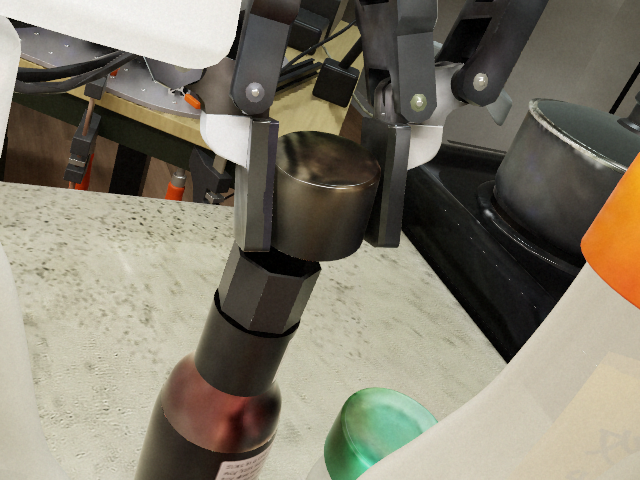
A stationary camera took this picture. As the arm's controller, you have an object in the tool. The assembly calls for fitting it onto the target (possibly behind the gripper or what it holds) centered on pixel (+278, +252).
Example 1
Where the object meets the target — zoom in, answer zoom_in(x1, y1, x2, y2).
zoom_in(210, 150, 400, 340)
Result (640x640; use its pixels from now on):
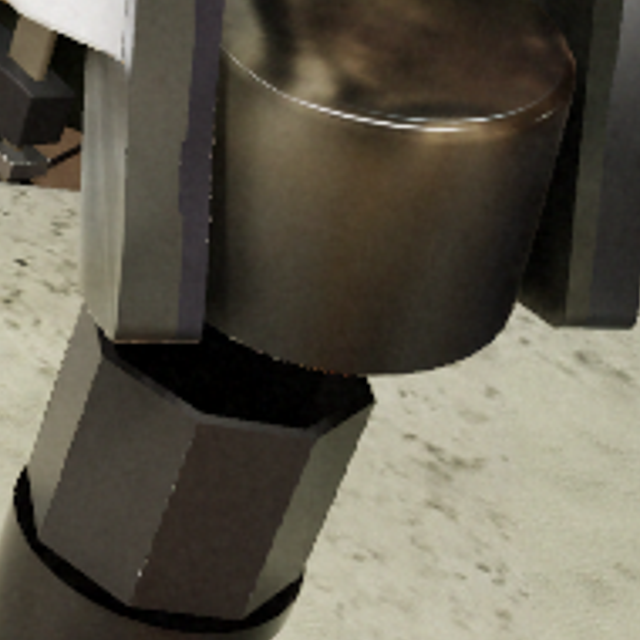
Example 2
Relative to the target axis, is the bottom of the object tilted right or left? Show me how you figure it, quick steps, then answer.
Bottom at (336, 261)
20 mm back along its center line: (379, 76)
If it were straight, that would be at (412, 75)
The difference has a component of 30.6 px left
At about 11.41 px/mm, that's 30.6 / 11.41 = 2.7 mm
Its top leans asin(2.7 / 20) = 8° that way, so its bottom points right
Answer: Right
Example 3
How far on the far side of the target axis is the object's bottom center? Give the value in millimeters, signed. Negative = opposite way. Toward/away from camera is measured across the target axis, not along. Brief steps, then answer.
Bottom at (336, 261), target at (231, 344)
Gap along the axis ≈ 11.0 mm
Pushed straight on, it lands at (298, 356)
Its miss has a component of 12.6 px away from the camera
Scale that way ≈ 5.42 px/mm
Offset = 12.6 / 5.42 = 2.3 mm
Answer: 2.3
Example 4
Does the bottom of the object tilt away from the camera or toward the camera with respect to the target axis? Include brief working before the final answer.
If it were straight, the object would be seen about 62° from end-on
It's seen about 56° from end-on
Its top leans 62 - 56 = 6° toward the camera, so its bottom points away from the camera
Answer: Away
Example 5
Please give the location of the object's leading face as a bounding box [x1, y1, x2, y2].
[156, 159, 514, 378]
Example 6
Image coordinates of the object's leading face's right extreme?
(516, 310)
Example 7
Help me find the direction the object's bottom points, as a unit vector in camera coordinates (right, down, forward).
[-0.19, 0.80, 0.57]
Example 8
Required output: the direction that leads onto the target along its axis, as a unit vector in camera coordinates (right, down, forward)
[-0.34, 0.81, 0.48]
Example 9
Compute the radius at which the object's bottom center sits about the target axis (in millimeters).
6.7 mm
